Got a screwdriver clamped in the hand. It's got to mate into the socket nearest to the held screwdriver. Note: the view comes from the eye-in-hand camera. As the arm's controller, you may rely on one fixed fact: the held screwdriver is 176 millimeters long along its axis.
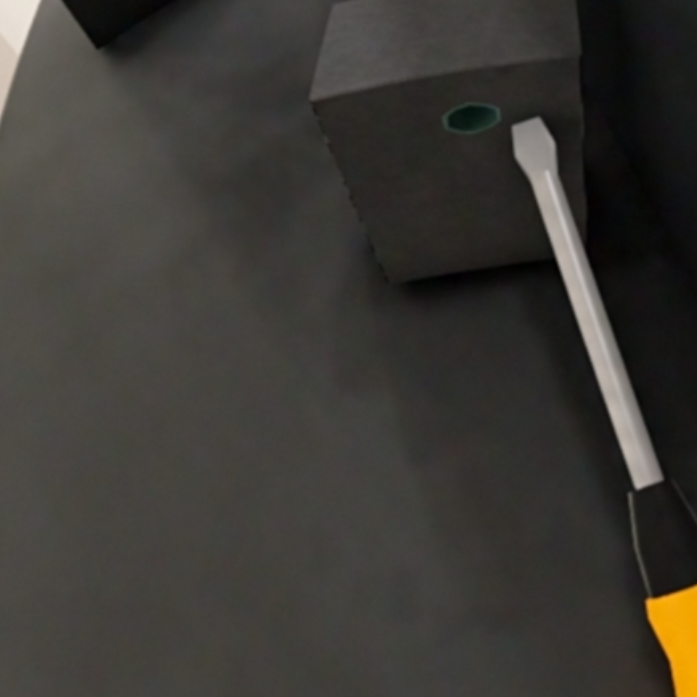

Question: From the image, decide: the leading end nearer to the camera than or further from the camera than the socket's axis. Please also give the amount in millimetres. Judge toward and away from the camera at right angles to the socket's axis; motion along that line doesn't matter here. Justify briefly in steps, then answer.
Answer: Leading end at (525, 122), socket at (471, 118)
Gap along the axis ≈ 2.3 mm
Pushed straight in, it lands at (525, 114)
Its miss has a component of 0.1 px further from the camera
Scale that way ≈ 3.79 px/mm
Offset = 0.1 / 3.79 = 0.0 mm
Answer: 0.0 mm
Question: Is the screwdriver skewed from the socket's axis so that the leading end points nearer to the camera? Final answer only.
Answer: Yes
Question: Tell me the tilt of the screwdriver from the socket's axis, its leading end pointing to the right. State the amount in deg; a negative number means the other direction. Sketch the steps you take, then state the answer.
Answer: Leading end at (525, 122)
50 mm back along its center line: (606, 359)
If it were straight, that would be at (539, 341)
The difference has a component of 71.8 px to the right
At about 6.2 px/mm, that's 71.8 / 6.2 = 11.6 mm
Its back end leans asin(11.6 / 50) = 13° that way, so its leading end points to the left
Answer: -13
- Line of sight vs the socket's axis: 42 degrees
